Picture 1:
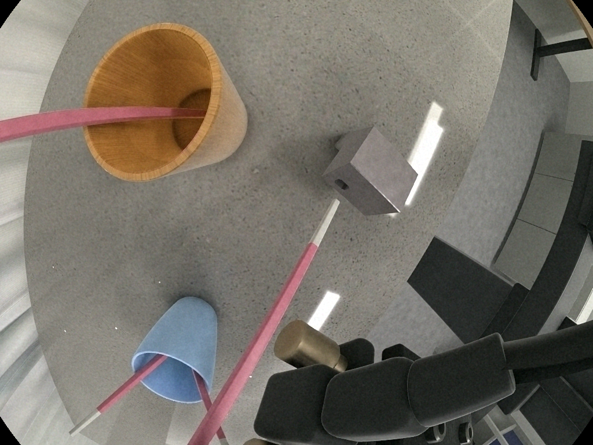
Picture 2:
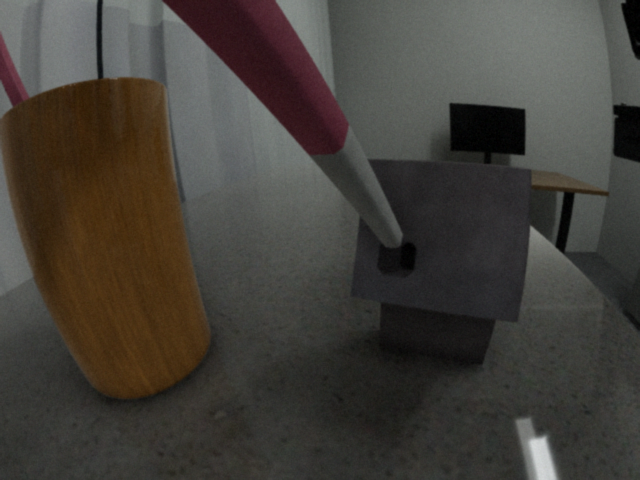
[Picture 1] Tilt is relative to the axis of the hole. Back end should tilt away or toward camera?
away
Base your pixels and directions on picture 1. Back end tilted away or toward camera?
toward
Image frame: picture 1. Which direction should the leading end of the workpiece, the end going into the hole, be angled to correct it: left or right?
right
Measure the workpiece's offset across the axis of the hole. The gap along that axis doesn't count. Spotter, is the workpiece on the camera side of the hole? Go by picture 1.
Yes
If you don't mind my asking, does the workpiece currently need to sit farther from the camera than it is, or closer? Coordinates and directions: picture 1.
farther
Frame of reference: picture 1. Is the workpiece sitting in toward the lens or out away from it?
in
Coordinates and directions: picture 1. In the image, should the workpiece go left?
Yes
